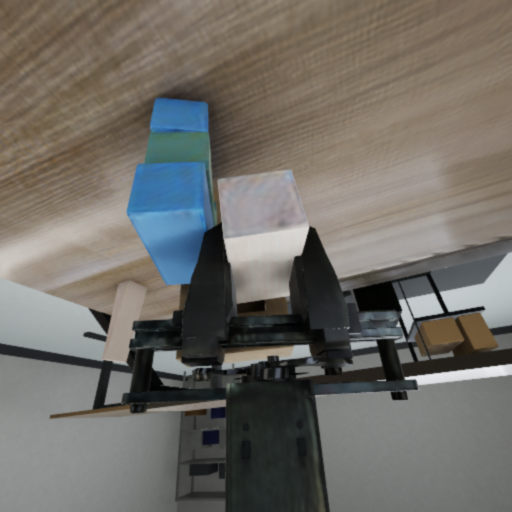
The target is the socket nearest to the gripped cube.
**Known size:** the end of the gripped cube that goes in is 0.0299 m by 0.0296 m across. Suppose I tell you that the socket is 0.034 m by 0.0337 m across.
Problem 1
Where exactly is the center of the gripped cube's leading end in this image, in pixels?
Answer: (259, 275)
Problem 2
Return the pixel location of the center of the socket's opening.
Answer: (236, 287)
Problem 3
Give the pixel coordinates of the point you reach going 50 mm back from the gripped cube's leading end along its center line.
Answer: (256, 218)
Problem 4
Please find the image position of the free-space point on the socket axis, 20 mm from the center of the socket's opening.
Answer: (232, 272)
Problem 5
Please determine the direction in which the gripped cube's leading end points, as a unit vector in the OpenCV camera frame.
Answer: [0.04, 0.51, 0.86]
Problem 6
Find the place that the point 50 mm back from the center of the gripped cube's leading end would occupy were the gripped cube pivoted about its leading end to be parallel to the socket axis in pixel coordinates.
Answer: (255, 216)
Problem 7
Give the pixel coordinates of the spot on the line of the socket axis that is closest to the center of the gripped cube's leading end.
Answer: (232, 273)
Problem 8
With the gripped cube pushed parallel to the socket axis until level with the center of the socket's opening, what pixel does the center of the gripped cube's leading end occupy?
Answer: (260, 289)
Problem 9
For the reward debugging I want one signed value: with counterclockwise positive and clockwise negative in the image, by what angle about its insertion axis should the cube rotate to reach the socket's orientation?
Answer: -3°
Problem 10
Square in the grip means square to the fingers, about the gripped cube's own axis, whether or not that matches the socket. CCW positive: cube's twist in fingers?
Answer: +6°
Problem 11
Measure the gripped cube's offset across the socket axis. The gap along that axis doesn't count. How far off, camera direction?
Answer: 4.1 mm too close to the camera.
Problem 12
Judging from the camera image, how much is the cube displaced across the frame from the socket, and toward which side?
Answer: 14.7 mm toward the right
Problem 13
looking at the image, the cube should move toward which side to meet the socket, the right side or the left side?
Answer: the left side
